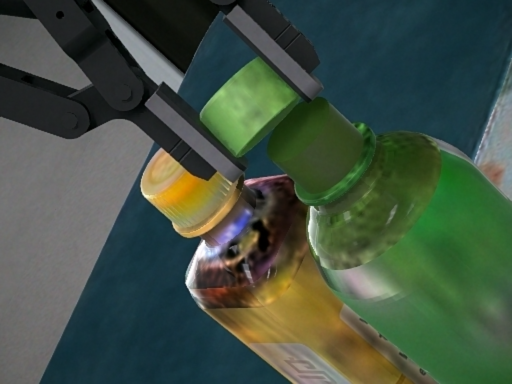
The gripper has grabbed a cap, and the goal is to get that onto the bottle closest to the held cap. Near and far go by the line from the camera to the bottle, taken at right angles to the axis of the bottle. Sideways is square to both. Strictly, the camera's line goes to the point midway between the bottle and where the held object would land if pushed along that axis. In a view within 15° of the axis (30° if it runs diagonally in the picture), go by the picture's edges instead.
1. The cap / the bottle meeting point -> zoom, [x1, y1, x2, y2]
[190, 40, 390, 240]
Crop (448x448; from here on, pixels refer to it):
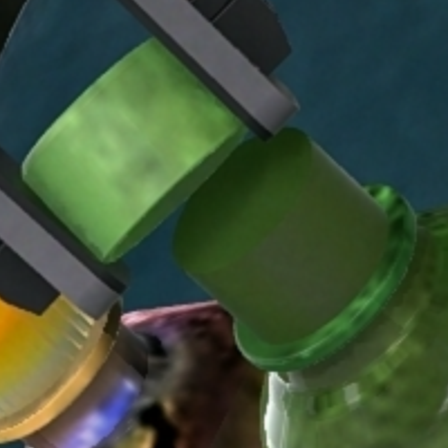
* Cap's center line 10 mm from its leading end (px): (129, 143)
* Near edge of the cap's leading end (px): (174, 185)
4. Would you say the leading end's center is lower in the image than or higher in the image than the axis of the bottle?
Lower
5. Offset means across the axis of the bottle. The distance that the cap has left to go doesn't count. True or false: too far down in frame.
True
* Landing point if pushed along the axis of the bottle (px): (216, 229)
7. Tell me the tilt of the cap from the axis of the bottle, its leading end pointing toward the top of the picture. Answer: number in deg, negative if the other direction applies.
-3
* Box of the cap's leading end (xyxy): [103, 121, 253, 266]
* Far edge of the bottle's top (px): (209, 170)
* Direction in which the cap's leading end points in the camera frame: [0.69, 0.72, -0.06]
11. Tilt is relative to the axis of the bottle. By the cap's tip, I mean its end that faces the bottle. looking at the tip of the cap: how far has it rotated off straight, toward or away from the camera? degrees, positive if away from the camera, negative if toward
-33°
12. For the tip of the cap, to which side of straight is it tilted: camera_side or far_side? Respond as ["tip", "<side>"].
["tip", "camera_side"]
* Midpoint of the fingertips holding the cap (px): (161, 173)
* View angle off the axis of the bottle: 62°
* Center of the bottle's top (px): (241, 199)
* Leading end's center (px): (178, 194)
